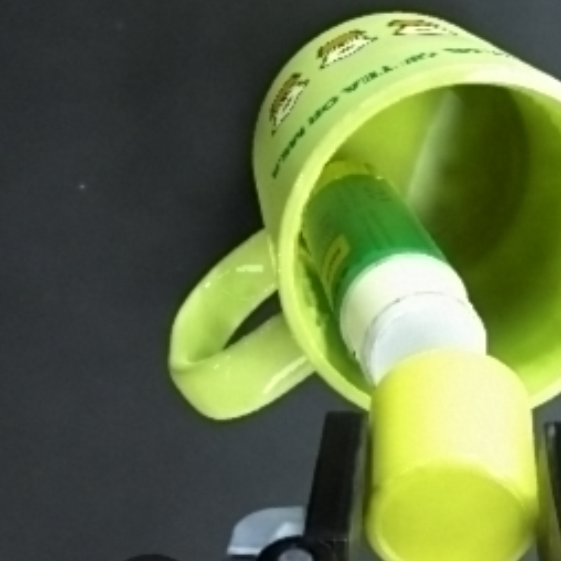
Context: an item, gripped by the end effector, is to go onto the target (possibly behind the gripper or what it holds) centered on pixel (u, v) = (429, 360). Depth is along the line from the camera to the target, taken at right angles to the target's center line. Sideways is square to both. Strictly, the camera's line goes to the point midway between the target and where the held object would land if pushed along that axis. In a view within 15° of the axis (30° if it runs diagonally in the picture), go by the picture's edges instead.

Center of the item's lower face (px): [450, 412]
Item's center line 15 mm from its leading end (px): [450, 466]
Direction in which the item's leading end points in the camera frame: [-0.01, -0.55, 0.84]
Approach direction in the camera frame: [-0.23, -0.33, 0.92]
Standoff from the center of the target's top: 20.1 mm
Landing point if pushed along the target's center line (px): [427, 368]

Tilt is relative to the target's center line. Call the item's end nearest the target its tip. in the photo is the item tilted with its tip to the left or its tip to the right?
right

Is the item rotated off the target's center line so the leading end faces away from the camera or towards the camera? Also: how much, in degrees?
7° towards

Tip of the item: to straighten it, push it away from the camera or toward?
Away
